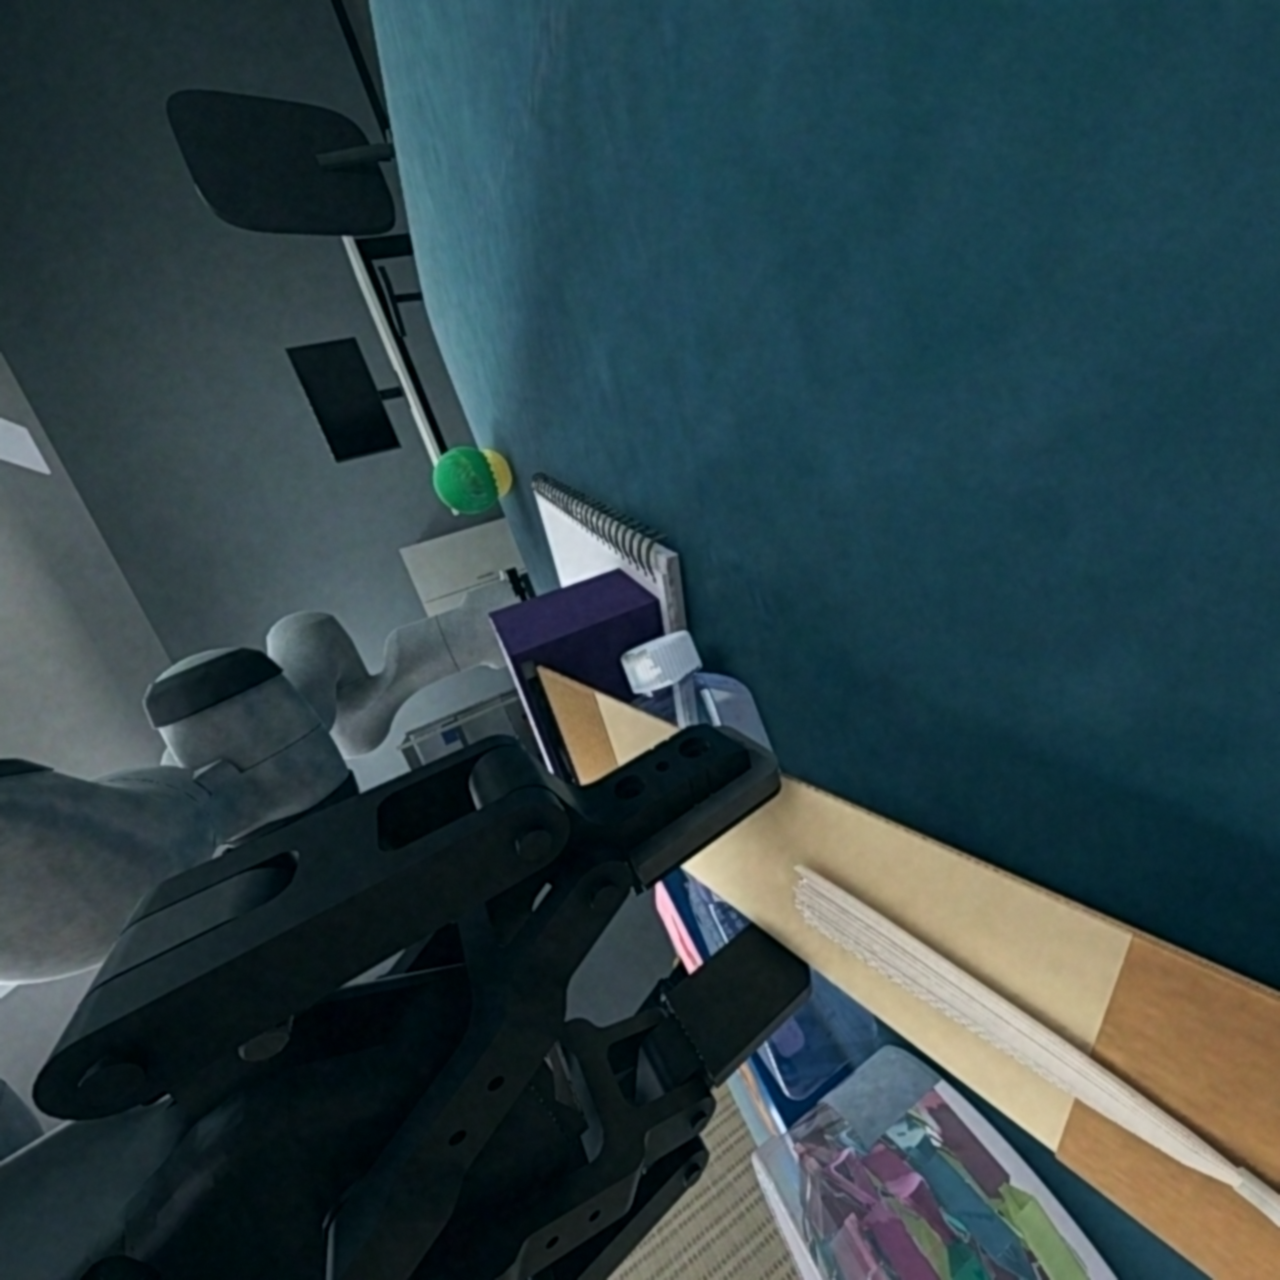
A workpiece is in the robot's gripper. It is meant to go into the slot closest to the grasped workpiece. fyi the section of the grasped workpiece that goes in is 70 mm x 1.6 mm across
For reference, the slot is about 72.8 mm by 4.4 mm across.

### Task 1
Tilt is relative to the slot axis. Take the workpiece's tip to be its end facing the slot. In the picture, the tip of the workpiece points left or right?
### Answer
left
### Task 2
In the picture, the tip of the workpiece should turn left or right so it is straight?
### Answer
right
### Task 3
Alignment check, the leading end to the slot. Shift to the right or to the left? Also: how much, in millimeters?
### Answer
Left, 5 mm
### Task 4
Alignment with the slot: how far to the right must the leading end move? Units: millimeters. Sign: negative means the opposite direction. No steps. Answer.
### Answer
-5
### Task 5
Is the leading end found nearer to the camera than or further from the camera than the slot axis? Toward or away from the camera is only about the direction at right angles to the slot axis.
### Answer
Nearer
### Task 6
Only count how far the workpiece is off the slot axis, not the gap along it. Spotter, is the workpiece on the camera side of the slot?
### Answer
Yes
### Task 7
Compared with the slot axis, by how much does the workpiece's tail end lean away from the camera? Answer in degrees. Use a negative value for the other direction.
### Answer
-8
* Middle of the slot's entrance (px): (553, 738)
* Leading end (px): (563, 733)
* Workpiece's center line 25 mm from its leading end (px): (595, 754)
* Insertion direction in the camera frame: [-0.44, -0.44, 0.78]
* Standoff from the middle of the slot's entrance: 10 mm
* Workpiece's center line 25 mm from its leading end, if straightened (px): (582, 771)
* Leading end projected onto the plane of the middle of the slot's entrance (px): (556, 720)
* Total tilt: 19°
